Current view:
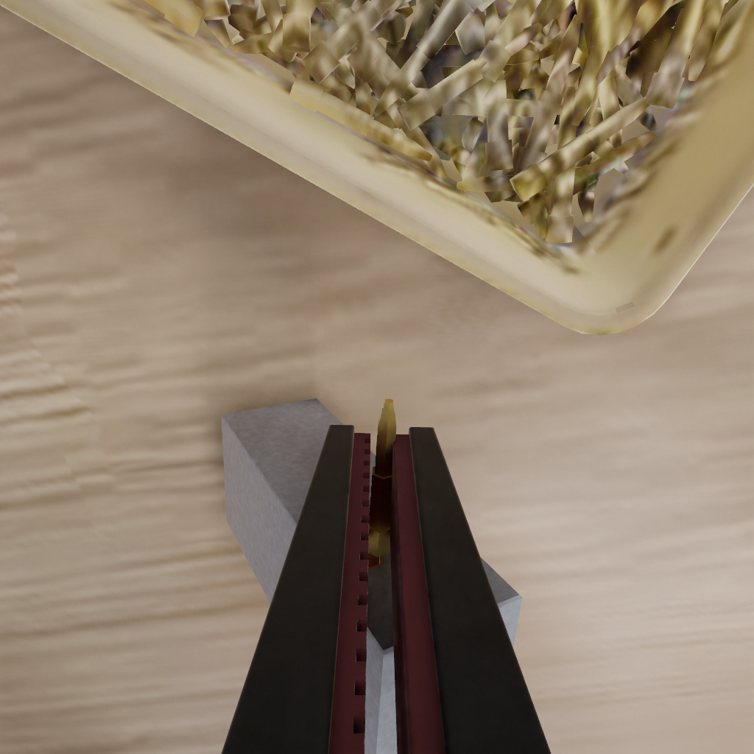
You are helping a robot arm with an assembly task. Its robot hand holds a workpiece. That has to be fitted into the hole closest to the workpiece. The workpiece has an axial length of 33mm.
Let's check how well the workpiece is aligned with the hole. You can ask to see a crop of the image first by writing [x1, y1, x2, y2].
[260, 380, 470, 590]
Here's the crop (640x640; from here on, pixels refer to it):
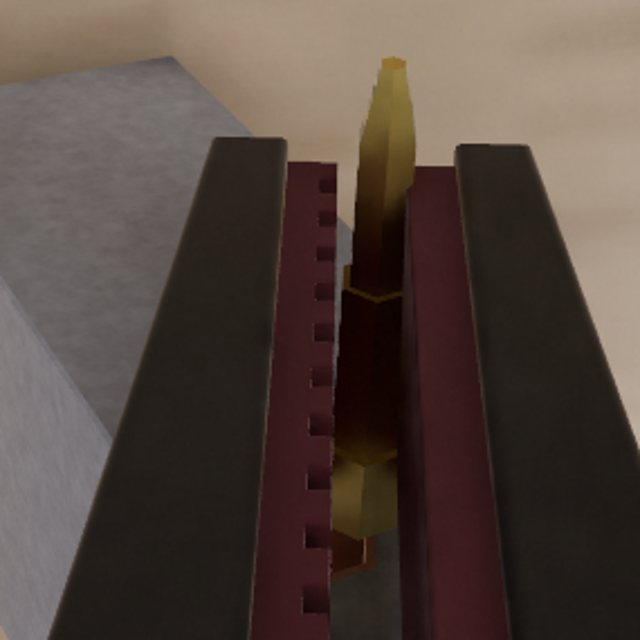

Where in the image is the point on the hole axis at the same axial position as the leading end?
(319, 507)

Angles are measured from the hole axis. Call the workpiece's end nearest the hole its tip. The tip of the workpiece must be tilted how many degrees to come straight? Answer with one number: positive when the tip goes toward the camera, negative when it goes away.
+4°

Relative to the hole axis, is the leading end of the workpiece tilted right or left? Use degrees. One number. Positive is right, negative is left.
-1

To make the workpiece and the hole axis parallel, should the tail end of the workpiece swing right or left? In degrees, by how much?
1° left

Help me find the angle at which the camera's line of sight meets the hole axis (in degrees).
51

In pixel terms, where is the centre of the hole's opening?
(317, 541)

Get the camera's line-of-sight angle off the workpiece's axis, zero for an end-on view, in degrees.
48

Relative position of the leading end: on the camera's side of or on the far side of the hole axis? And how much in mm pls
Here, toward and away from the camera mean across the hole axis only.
0.3 mm to the far side

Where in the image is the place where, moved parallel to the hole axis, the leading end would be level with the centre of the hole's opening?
(357, 540)

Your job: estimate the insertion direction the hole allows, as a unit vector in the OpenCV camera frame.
[-0.05, 0.92, 0.39]

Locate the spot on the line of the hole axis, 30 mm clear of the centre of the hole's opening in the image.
(339, 133)

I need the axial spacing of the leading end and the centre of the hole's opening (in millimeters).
2.7

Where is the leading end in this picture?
(359, 506)

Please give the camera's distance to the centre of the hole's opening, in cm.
12.8 cm
